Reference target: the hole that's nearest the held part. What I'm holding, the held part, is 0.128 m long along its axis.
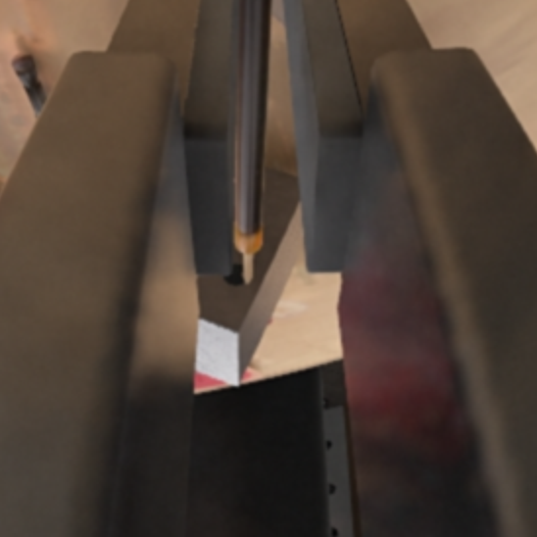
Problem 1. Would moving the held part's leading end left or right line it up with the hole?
Left
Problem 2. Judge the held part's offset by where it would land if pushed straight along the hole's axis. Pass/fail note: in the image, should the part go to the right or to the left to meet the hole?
To the left
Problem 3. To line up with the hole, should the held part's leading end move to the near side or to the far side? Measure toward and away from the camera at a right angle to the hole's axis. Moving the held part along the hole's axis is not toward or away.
Far side
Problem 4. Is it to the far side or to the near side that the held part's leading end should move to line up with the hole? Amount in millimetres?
3.1 mm to the far side
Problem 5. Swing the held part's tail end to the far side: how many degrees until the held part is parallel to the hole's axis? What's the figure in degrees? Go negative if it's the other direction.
0
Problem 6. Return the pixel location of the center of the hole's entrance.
(235, 274)
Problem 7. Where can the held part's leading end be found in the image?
(247, 282)
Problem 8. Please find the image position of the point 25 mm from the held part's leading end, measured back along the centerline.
(248, 234)
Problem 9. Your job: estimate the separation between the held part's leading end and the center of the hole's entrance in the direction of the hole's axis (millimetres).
1.7
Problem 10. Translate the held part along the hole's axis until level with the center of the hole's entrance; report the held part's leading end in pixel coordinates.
(247, 284)
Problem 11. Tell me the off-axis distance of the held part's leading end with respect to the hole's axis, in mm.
4.3
